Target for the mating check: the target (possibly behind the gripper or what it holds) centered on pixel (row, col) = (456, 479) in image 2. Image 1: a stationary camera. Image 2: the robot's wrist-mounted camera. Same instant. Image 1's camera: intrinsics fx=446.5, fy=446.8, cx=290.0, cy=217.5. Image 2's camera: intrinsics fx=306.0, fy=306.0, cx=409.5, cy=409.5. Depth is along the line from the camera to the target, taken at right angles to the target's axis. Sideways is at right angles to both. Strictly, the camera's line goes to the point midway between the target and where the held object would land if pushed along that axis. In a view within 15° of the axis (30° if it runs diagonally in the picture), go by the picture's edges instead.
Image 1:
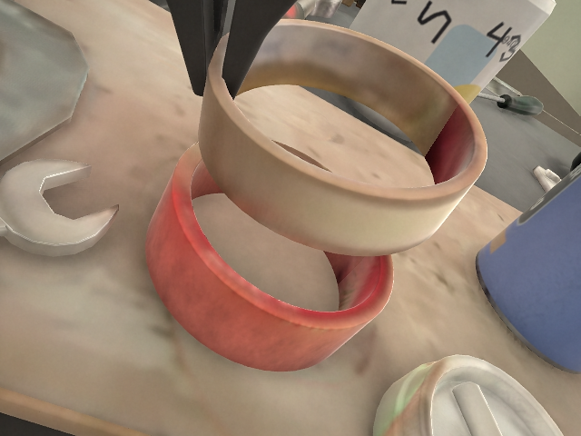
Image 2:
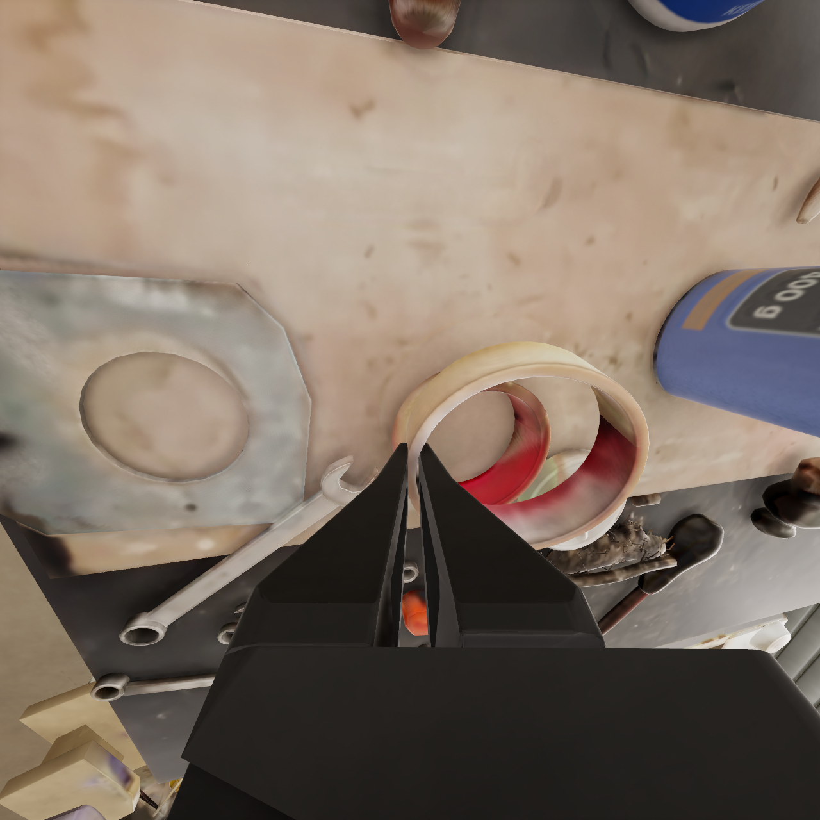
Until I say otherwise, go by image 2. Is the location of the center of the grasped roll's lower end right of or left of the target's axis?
right
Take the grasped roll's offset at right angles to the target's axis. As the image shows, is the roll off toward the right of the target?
Yes
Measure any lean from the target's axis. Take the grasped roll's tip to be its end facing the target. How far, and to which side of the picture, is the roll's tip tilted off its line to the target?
14° to the right
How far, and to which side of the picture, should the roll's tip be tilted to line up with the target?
14° to the left
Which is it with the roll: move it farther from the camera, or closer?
Move it farther from the camera, 12 mm.
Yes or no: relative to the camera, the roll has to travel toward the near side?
No
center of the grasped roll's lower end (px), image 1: [328, 152]
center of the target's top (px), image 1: [293, 217]
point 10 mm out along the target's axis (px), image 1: [309, 196]
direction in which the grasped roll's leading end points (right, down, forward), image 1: [-0.26, 0.65, 0.71]
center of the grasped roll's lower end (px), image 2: [505, 439]
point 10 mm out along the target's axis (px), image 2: [488, 468]
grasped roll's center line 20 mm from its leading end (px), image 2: [520, 470]
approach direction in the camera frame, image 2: [-0.22, -0.38, 0.90]
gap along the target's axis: 16 mm
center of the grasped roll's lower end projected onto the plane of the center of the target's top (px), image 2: [488, 423]
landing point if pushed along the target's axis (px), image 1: [303, 186]
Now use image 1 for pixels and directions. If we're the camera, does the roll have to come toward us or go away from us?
toward us
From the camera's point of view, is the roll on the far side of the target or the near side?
The far side
